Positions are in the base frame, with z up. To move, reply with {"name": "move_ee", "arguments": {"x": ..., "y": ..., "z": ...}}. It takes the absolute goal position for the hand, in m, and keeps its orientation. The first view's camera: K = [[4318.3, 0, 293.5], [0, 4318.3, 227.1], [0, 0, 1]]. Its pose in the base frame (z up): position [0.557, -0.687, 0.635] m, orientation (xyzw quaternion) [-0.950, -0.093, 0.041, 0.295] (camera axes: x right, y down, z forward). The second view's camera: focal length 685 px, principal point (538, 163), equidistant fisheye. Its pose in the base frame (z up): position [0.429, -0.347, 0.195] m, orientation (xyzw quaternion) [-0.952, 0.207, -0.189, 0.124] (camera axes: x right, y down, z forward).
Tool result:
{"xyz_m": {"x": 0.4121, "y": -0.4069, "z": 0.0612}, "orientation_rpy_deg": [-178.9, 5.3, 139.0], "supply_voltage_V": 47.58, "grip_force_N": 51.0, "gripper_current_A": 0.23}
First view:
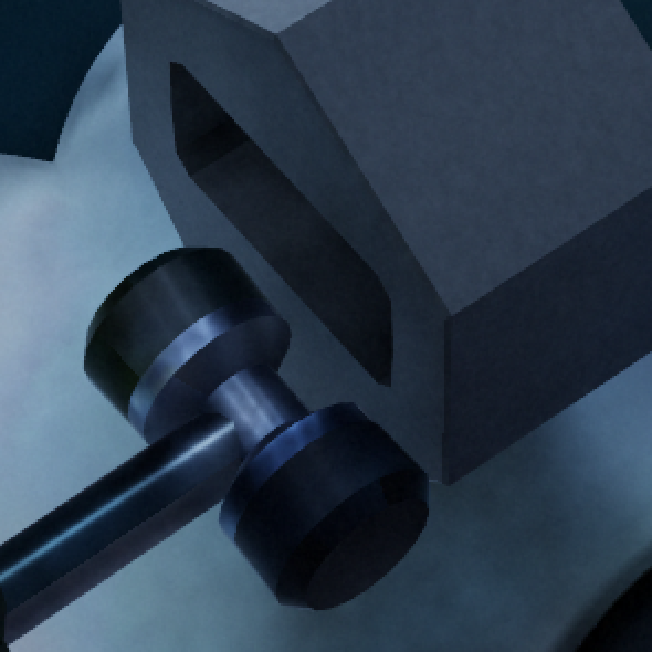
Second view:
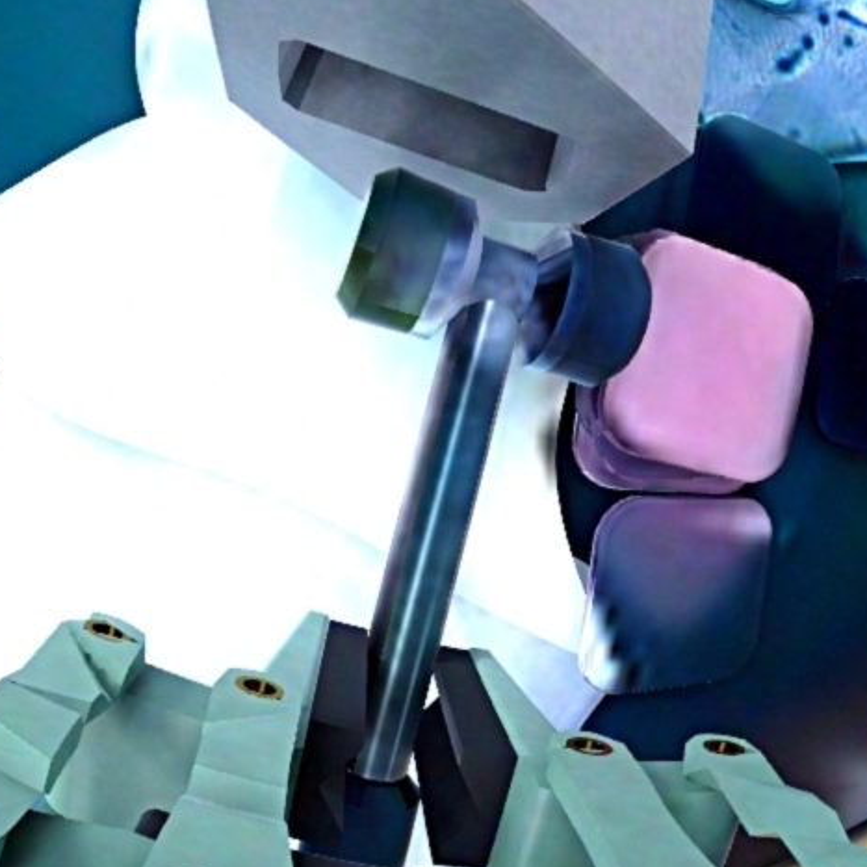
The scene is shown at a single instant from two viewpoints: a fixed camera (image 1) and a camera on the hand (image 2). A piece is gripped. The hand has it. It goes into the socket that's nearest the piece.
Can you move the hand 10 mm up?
{"name": "move_ee", "arguments": {"x": 0.4121, "y": -0.4069, "z": 0.0712}}
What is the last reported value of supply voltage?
47.58 V
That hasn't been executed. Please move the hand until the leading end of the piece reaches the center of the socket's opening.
{"name": "move_ee", "arguments": {"x": 0.3999, "y": -0.3868, "z": 0.0708}}
